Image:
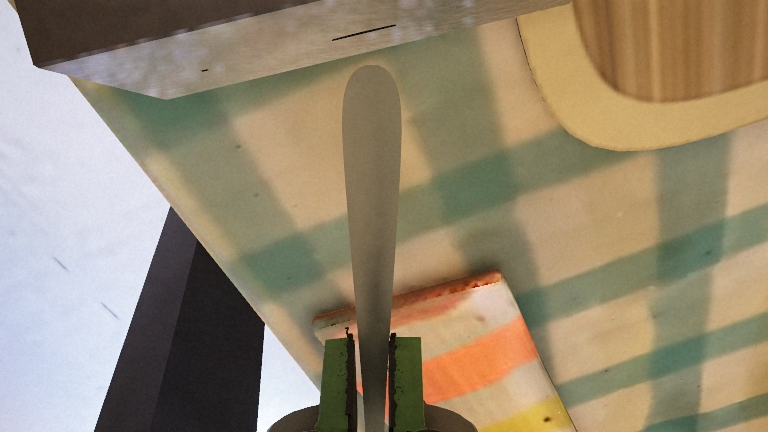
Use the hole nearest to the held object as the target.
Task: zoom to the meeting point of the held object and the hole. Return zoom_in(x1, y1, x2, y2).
zoom_in(250, 0, 590, 340)
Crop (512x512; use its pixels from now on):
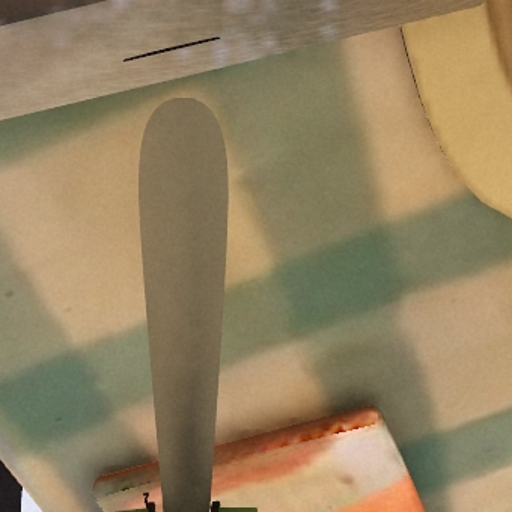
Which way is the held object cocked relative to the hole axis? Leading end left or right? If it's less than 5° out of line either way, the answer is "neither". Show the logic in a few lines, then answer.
Leading end at (182, 97)
50 mm back along its center line: (185, 383)
If it were straight, that would be at (248, 382)
The difference has a component of 62.0 px left
At about 5.61 px/mm, that's 62.0 / 5.61 = 11.1 mm
Its tail end leans asin(11.1 / 50) = 13° that way, so its leading end points right
Answer: Right
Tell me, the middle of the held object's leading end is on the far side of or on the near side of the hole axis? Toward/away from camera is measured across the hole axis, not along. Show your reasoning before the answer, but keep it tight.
Leading end at (182, 97), hole at (171, 48)
Gap along the axis ≈ 7.7 mm
Pushed straight in, it lands at (172, 52)
Its miss has a component of 3.4 px to the far side
Scale that way ≈ 1.31 px/mm
Offset = 3.4 / 1.31 = 2.6 mm
Answer: Far side
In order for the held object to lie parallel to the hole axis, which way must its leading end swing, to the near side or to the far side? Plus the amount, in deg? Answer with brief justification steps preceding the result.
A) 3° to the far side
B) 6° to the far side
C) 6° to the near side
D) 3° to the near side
If it were straight, the held object would be seen about 81° from end-on
It's seen about 87° from end-on
Its tail end leans 87 - 81 = 6° to the far side, so its leading end points to the near side
Answer: B
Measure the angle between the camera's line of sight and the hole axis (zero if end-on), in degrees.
78°
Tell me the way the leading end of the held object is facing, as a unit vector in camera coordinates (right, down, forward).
[-0.01, -0.98, -0.21]
